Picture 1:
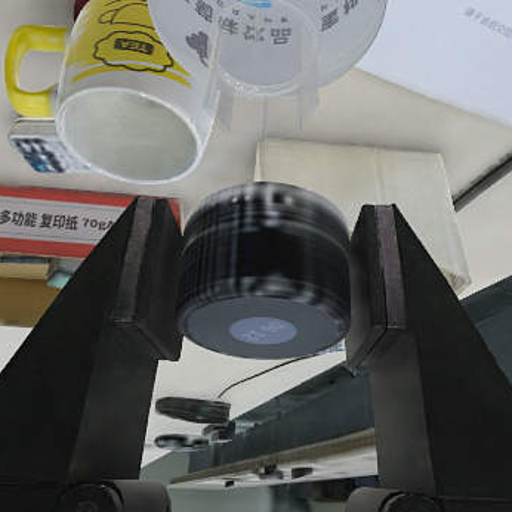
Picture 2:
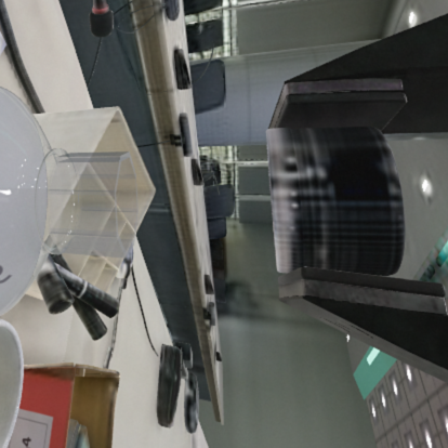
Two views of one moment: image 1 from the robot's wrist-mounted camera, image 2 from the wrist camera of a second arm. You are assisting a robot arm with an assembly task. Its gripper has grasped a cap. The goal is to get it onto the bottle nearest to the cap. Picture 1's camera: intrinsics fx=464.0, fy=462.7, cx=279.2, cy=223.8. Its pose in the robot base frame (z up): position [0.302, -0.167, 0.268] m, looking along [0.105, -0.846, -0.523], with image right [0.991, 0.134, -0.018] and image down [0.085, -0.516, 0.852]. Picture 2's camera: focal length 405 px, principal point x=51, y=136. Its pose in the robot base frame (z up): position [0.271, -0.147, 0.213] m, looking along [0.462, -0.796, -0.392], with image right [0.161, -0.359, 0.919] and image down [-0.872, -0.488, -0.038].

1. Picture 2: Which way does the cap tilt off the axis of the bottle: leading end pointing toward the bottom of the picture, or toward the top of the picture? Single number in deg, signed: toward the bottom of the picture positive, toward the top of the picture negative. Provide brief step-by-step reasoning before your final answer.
Leading end at x=271, y=199
20 mm back along its center line: x=382, y=199
If it were straight, that would be at x=380, y=201
The difference has a component of 1.9 px toward the top of the picture
At about 4.95 px/mm, that's 1.9 / 4.95 = 0.4 mm
Its back end leans asin(0.4 / 20) = 1° that way, so its leading end points toward the bottom of the picture
So: 1
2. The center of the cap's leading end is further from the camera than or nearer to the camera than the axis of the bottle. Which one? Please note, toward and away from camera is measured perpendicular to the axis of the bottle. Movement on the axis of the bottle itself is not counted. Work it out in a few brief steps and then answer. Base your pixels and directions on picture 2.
Picture 2: leading end at x=271, y=199, bottle at x=127, y=202
Picture 1: leading end at x=266, y=234, bottle at x=260, y=105
Let g be the gap along the axis, d the offset away from picture 2's camera, and s the offset downward in picture 2
s ≈ -1.6 mm
In picture 2 it looks 32.0 mm out along the axis: 0.98 g + 0.22 d = 32.0
In picture 1 it looks 24.4 mm out along the axis: 0.7 g + 0.68 d + 0.22 s = 24.4
Solving: g = 31.8 mm, d = 3.6 mm
So: further
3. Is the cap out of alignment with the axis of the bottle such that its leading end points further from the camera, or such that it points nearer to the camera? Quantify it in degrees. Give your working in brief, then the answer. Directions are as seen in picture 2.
Leading end at x=271, y=199
20 mm back along its center line: x=382, y=199
If it were straight, that would be at x=380, y=201
The difference has a component of 2.7 px nearer to the camera
At about 1.68 px/mm, that's 2.7 / 1.68 = 1.6 mm
Its back end leans asin(1.6 / 20) = 5° that way, so its leading end points further from the camera
So: further, 5°
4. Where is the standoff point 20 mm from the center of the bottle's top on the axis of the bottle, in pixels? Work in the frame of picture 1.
x=256, y=175
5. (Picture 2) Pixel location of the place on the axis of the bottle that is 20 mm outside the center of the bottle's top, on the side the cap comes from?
x=214, y=204
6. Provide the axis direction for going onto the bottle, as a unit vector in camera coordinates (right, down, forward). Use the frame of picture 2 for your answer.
[-0.92, 0.04, 0.39]
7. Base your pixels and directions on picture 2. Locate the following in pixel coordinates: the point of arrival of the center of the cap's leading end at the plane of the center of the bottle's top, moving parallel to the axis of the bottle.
x=130, y=196
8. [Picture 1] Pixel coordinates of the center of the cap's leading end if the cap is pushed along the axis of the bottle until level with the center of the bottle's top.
x=271, y=115
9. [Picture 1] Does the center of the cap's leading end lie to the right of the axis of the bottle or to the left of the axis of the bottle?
right
